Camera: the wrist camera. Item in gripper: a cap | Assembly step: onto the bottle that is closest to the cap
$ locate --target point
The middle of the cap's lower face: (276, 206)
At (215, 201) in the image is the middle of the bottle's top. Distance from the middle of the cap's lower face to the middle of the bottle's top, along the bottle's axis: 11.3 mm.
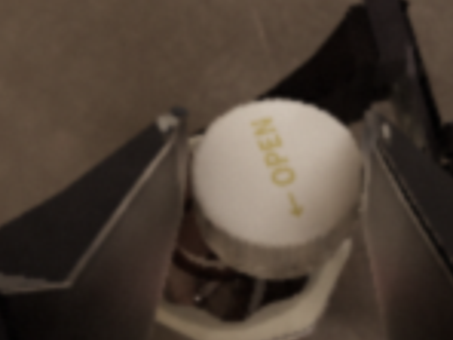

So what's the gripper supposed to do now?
Tilt the cap's rear end 14.4 degrees down in the image, pivoting on its leading end. Move the cap 12.6 mm left and 3.1 mm up in the image. Then push it straight on.
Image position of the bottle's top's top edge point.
(218, 144)
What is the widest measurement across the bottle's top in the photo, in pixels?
119 px
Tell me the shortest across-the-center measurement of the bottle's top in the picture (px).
114 px
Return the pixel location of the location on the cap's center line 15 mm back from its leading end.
(277, 167)
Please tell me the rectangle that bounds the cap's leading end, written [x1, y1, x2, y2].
[196, 139, 356, 280]
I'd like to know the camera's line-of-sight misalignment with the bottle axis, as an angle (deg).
13.7 degrees
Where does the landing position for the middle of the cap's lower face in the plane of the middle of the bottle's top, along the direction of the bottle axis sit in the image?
(277, 217)
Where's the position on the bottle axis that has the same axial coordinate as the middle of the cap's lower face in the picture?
(210, 188)
